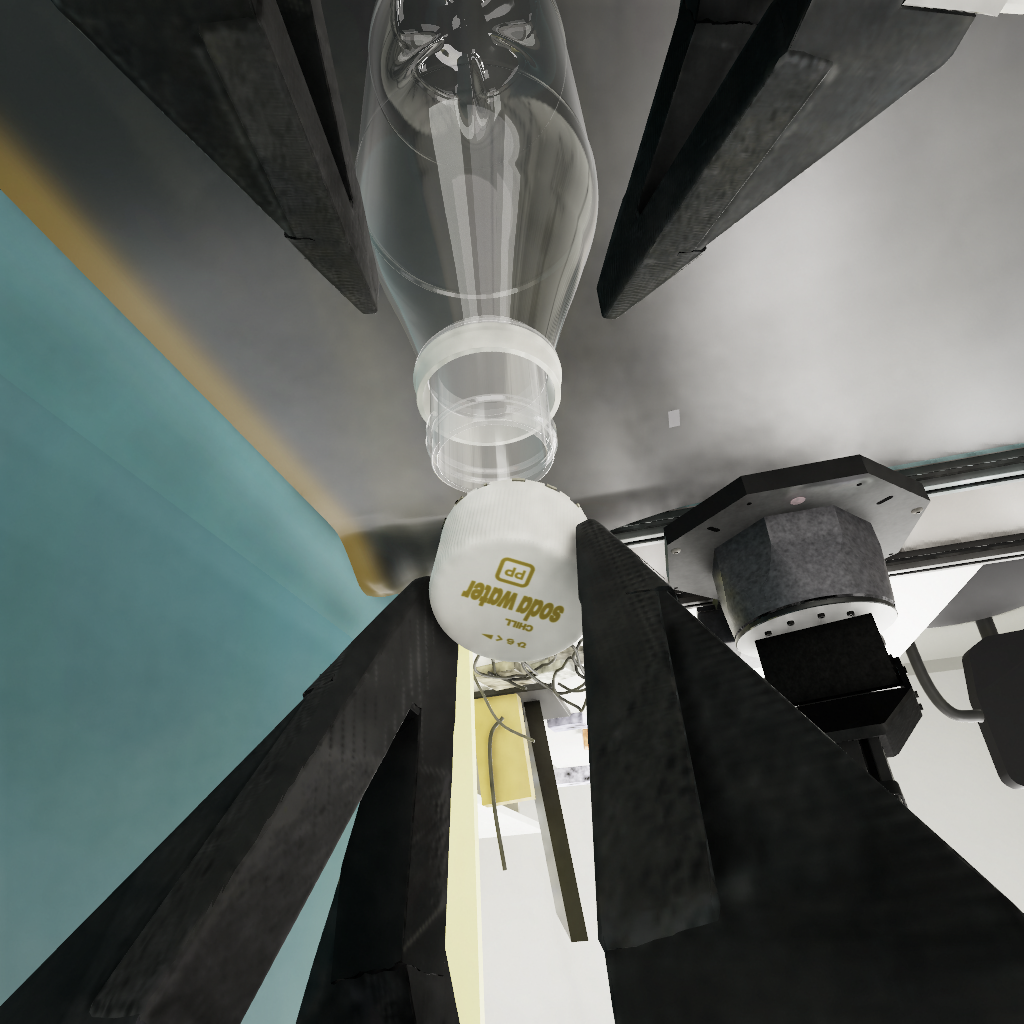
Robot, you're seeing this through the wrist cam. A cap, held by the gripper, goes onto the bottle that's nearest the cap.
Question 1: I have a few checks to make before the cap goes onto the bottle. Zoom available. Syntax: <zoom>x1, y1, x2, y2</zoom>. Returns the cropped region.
<zoom>340, 310, 650, 620</zoom>
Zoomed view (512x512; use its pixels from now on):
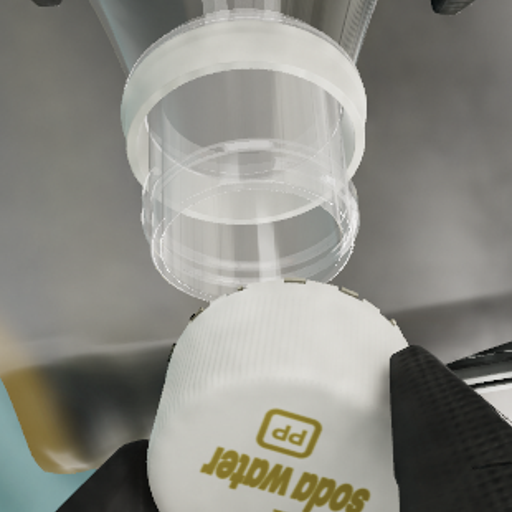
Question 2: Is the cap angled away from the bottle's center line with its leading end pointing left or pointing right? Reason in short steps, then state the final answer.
Leading end at [293, 386]
10 mm back along its center line: [288, 438]
If it were straight, that would be at [299, 462]
The difference has a component of 10.0 px left
At about 8.77 px/mm, that's 10.0 / 8.77 = 1.1 mm
Its tail end leans asin(1.1 / 10) = 6° that way, so its leading end points right
Final answer: right
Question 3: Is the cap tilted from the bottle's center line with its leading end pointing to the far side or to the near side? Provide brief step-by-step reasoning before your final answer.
If it were straight, the cap would be seen about 61° from end-on
It's seen about 36° from end-on
Its tail end leans 61 - 36 = 25° to the near side, so its leading end points to the far side
Final answer: far side
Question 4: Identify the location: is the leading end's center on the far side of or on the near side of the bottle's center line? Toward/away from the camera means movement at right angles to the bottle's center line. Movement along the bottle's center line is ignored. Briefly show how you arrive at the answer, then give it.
Leading end at [293, 386], bottle at [252, 249]
Gap along the axis ≈ 13.6 mm
Pushed straight on, it lands at [286, 293]
Its miss has a component of 46.0 px to the far side
Scale that way ≈ 4.72 px/mm
Offset = 46.0 / 4.72 = 9.7 mm
Final answer: far side
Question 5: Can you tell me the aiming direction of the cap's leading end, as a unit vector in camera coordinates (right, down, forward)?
[0.07, -0.54, 0.84]
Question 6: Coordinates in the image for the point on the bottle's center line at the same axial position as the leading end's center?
[258, 346]
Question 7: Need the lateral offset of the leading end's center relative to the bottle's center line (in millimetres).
10.4 mm
